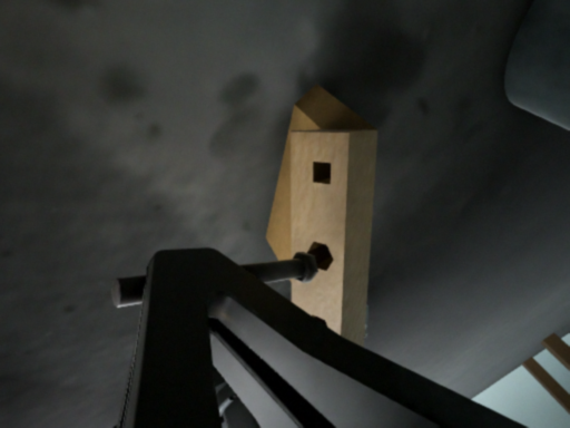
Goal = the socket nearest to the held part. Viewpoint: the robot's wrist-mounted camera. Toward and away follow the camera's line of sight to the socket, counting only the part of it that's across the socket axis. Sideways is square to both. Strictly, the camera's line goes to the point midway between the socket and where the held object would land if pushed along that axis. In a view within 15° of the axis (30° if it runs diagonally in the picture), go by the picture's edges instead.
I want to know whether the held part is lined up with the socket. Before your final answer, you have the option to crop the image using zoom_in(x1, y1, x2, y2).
zoom_in(230, 170, 400, 340)
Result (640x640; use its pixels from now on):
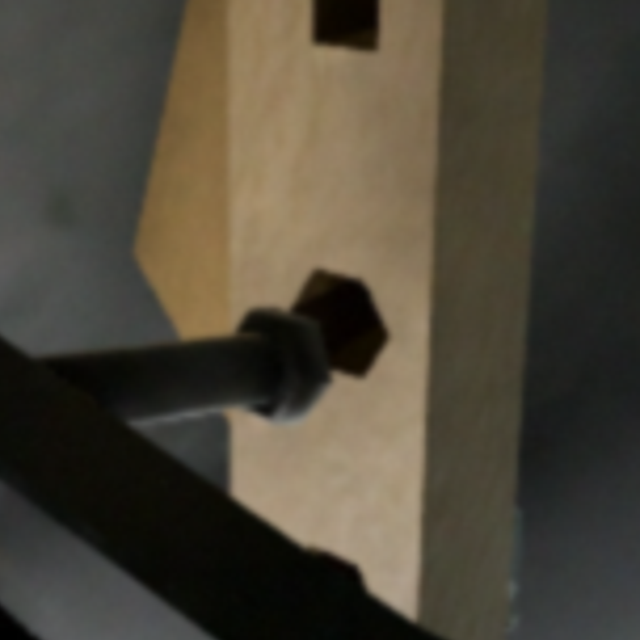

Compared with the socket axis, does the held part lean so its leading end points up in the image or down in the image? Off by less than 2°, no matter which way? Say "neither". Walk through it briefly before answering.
Leading end at (294, 362)
10 mm back along its center line: (201, 375)
If it were straight, that would be at (214, 408)
The difference has a component of 35.2 px up in the image
At about 13.78 px/mm, that's 35.2 / 13.78 = 2.6 mm
Its tail end leans asin(2.6 / 10) = 15° that way, so its leading end points down in the image
Answer: down

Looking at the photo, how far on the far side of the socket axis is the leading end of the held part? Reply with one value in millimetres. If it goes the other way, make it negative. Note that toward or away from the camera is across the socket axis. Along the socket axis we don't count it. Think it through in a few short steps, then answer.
Leading end at (294, 362), socket at (338, 323)
Gap along the axis ≈ 11.5 mm
Pushed straight in, it lands at (373, 318)
Its miss has a component of 32.6 px closer to the camera
Scale that way ≈ 8.93 px/mm
Offset = 32.6 / 8.93 = 3.7 mm
Answer: -3.7
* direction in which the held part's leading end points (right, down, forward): [0.74, 0.02, 0.68]
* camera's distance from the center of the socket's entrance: 11.1 cm
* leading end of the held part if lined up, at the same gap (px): (259, 367)
